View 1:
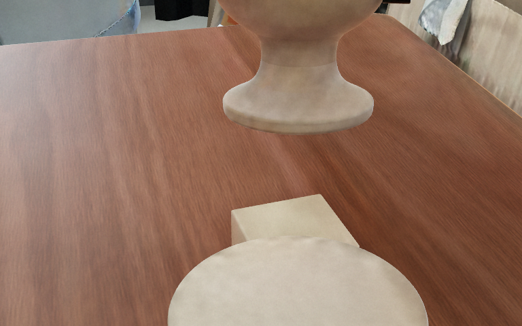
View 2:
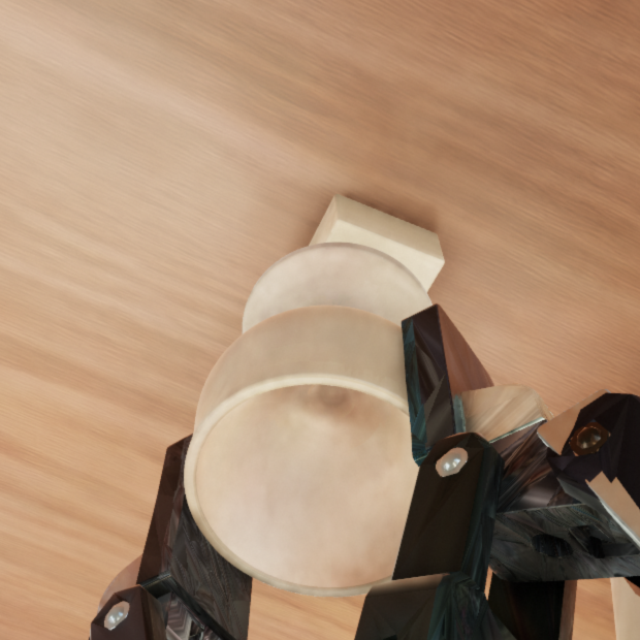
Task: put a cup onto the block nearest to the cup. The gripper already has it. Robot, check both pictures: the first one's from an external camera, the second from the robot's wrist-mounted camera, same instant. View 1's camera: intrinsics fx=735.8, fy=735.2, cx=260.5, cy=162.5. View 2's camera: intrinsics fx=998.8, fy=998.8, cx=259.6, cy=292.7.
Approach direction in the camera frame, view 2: [0.03, -0.53, 0.85]
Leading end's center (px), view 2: (339, 326)
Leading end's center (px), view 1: (297, 111)
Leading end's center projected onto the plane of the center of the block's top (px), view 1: (295, 204)
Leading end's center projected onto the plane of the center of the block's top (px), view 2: (335, 256)
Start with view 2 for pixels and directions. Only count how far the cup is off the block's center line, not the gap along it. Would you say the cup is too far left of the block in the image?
Yes
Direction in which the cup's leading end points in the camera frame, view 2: [0.13, -0.45, 0.88]
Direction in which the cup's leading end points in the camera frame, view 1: [0.01, 0.93, 0.38]
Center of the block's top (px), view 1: (293, 226)
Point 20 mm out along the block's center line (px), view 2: (371, 333)
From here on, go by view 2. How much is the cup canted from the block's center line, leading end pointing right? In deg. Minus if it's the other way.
5
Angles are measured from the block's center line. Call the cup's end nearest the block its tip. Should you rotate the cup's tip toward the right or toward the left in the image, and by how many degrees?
Toward the left, 5°
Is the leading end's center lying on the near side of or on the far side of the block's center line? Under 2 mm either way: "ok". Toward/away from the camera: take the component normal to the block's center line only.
Near side
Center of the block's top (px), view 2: (366, 287)
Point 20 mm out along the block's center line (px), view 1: (294, 165)
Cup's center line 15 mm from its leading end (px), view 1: (298, 58)
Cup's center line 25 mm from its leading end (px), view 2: (332, 388)
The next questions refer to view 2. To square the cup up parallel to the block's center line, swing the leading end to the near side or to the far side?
Near side
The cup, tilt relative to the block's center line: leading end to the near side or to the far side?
Far side
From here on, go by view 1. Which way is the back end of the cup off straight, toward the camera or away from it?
Away from the camera, by 7°.
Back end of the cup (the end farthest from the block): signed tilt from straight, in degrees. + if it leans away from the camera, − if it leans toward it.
7°
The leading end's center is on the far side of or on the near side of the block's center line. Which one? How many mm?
11.9 mm to the far side
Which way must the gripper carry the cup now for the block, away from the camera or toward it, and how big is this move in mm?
Toward the camera, 11.9 mm.
